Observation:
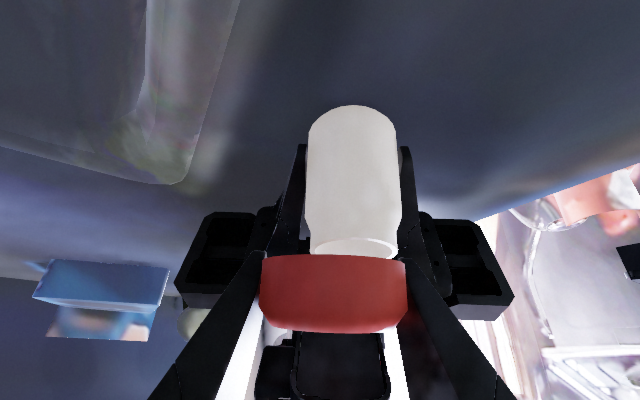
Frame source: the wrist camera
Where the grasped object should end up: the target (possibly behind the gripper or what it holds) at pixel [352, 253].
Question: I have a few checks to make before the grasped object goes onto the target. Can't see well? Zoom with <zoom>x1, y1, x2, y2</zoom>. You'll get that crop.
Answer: <zoom>110, 90, 420, 400</zoom>
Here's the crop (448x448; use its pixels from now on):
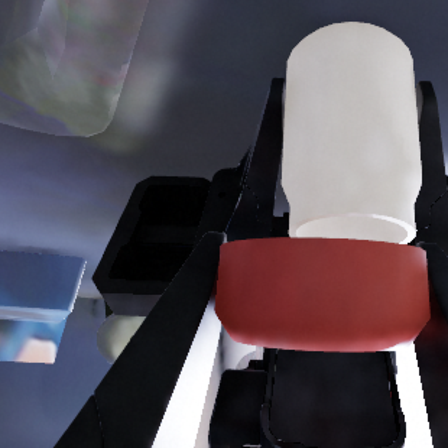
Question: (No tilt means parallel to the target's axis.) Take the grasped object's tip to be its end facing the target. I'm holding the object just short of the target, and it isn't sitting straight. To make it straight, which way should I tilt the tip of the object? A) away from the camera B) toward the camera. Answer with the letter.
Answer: A
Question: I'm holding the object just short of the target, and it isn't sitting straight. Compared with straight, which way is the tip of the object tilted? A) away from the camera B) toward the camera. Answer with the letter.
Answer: B
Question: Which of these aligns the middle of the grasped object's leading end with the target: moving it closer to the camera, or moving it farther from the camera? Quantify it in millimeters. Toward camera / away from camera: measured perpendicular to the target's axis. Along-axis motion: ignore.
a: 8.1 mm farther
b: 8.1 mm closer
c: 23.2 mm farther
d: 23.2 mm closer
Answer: c
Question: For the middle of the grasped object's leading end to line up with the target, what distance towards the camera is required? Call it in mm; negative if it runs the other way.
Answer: -23.2
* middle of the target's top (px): (351, 235)
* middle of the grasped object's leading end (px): (321, 251)
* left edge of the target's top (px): (288, 234)
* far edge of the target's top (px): (349, 252)
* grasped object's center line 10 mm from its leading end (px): (320, 302)
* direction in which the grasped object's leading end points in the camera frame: [0.03, -0.94, 0.33]
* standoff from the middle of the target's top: 10.9 mm
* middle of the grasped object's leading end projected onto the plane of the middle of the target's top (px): (322, 203)
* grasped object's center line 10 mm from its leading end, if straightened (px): (320, 302)
